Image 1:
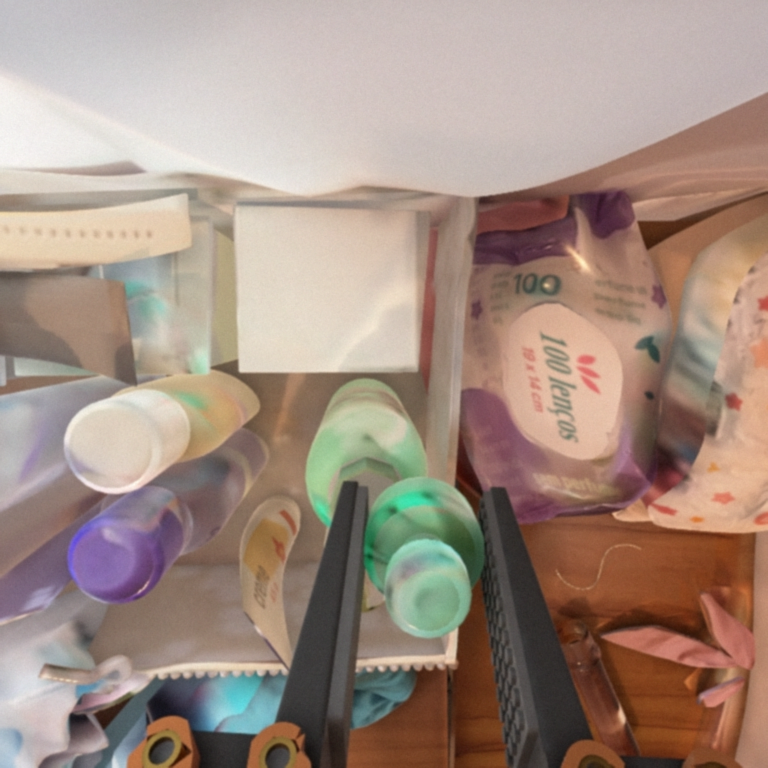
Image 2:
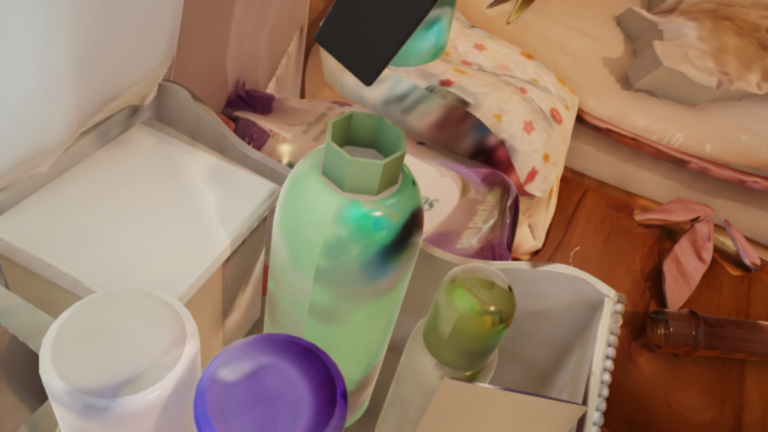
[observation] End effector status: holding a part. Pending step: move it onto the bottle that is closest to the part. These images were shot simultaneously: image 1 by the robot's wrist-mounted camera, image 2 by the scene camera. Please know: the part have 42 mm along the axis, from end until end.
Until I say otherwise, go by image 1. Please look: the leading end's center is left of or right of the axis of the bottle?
Right

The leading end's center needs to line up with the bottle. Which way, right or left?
Left

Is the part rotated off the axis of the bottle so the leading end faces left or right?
Right

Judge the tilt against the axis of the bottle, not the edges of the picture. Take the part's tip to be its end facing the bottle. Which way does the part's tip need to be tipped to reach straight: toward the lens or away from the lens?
Toward the lens, by 4°.

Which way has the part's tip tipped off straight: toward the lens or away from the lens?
Away from the lens, by 4°.
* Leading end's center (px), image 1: (421, 530)
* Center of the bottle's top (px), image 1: (368, 504)
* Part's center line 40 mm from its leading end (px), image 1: (428, 596)
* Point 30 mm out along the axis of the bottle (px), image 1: (370, 541)
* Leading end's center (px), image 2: (395, 36)
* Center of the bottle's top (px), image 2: (366, 135)
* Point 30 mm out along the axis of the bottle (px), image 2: (383, 56)
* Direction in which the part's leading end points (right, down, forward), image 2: [-0.10, 0.67, 0.74]
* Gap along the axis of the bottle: 2.9 cm
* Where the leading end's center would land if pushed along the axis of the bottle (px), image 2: (379, 111)
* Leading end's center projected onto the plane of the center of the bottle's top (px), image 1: (411, 497)
